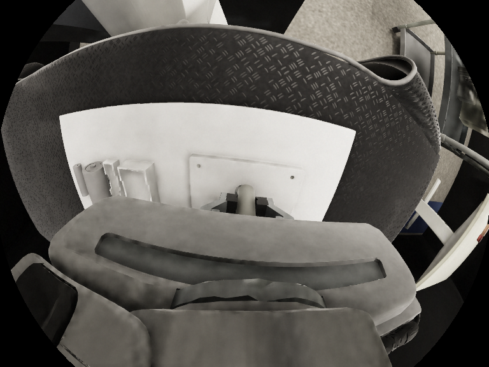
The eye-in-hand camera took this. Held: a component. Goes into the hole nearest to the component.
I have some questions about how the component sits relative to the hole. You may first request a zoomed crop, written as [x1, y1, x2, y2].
[210, 140, 310, 240]
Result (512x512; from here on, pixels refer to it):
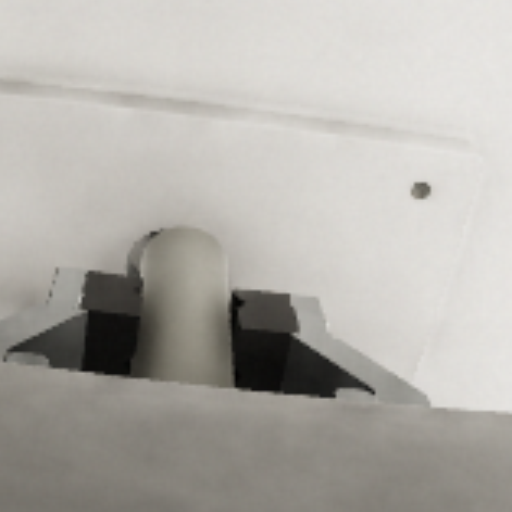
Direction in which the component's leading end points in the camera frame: [0.02, -0.48, 0.87]
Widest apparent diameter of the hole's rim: 89 px
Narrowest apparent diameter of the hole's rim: 74 px
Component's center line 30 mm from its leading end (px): (182, 358)
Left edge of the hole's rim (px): (125, 265)
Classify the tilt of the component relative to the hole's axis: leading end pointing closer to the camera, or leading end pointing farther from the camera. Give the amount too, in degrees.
Farther, 1°
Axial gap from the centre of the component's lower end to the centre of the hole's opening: 0.0027 m
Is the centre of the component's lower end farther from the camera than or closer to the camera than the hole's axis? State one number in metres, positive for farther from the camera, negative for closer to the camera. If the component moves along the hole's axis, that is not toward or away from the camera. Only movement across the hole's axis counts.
-0.0034
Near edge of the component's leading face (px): (186, 224)
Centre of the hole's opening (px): (170, 268)
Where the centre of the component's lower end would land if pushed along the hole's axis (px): (184, 254)
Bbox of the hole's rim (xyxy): [126, 230, 215, 304]
